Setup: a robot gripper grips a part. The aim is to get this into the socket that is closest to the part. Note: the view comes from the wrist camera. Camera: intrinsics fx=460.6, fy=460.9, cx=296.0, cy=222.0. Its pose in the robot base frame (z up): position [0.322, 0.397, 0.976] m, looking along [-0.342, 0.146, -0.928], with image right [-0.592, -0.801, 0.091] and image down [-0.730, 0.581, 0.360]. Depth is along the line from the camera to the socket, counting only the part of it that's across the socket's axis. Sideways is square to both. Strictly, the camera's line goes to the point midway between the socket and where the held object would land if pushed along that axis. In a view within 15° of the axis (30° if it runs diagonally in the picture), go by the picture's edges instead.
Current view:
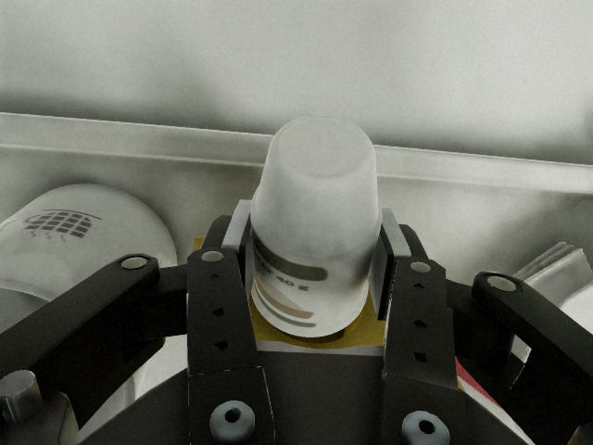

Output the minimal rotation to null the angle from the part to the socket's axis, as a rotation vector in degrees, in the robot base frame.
[3, -6, -10]

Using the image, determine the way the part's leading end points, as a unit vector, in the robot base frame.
[-0.70, 0.49, -0.53]

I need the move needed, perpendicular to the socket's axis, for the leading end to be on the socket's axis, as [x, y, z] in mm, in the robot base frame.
[-1.0, -2.8, -2.1]

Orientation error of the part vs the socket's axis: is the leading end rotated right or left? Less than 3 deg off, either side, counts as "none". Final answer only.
Right

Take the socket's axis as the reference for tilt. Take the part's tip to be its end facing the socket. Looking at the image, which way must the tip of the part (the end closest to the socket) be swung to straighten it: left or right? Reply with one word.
left

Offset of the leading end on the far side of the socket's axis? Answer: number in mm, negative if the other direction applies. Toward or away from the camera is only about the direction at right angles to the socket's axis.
-3.4

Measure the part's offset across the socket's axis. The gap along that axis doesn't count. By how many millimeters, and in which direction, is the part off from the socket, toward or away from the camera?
3.4 mm toward the camera
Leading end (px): (309,282)
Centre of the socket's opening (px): (310,286)
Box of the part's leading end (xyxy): [250, 235, 367, 338]
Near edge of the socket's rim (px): (284,334)
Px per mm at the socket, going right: 2.6
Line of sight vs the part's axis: 30 deg
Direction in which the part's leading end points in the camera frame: [-0.03, 0.60, 0.80]
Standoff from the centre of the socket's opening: 7.5 mm
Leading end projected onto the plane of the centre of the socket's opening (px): (304,291)
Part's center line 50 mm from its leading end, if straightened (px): (352,202)
